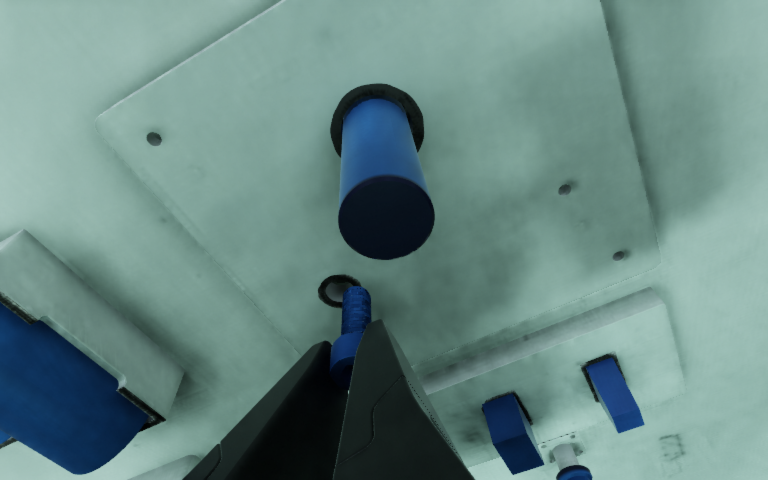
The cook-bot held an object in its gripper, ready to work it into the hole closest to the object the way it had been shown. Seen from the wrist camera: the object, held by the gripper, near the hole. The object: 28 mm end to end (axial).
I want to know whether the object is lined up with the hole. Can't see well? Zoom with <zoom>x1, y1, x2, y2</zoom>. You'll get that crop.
<zoom>300, 250, 420, 370</zoom>
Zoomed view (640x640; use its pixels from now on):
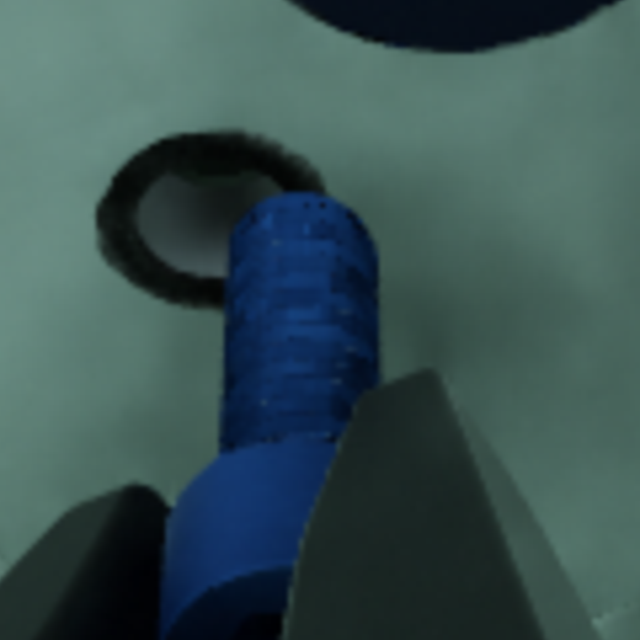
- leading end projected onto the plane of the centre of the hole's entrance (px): (302, 195)
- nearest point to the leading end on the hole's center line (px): (213, 279)
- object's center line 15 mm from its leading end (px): (301, 454)
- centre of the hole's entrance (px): (215, 224)

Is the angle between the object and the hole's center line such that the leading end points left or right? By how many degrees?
right, 1°
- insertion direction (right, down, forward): [-0.06, -0.54, 0.84]
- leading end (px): (303, 250)

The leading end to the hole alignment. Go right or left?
left

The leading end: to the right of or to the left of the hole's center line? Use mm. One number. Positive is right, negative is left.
4.7

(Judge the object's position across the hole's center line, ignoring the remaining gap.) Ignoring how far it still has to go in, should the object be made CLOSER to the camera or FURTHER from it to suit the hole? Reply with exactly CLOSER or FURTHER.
FURTHER

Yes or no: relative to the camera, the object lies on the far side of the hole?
No
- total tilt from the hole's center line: 1°
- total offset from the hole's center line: 5.1 mm
